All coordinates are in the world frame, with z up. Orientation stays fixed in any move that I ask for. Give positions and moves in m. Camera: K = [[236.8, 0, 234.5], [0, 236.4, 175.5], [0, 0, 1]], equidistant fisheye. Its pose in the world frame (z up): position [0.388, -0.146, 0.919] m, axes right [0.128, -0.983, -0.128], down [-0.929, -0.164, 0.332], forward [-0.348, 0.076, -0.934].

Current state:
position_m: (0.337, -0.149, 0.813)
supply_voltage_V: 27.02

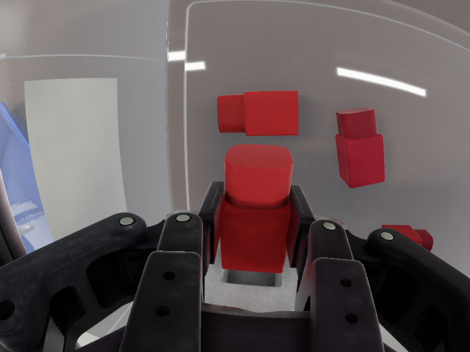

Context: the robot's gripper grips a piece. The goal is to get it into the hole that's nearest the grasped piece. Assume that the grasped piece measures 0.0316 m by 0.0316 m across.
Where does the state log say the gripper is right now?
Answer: (0.337, -0.149, 0.813)

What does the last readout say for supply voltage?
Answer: 27.02 V

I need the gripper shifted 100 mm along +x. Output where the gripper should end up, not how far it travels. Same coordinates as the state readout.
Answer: (0.437, -0.149, 0.813)
